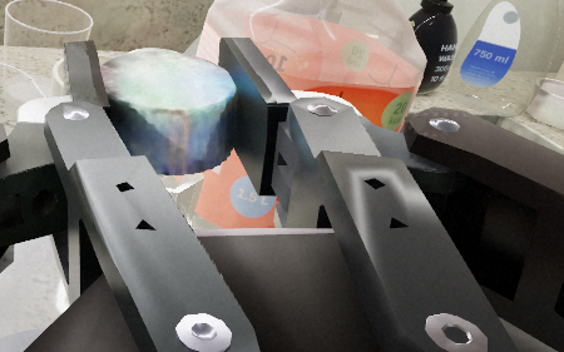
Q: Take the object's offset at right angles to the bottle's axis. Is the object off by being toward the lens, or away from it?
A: Away from the lens, 1.8 mm.

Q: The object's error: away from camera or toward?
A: Away from the camera.

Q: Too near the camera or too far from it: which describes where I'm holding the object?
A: Too far from it.

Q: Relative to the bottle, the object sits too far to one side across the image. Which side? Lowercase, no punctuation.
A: right

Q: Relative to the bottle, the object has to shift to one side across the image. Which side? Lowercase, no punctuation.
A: left

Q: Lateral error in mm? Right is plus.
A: 2.0 mm

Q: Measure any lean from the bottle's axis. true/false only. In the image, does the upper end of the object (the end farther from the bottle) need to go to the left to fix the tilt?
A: false

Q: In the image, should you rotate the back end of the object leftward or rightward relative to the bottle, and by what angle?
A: Rightward, 10°
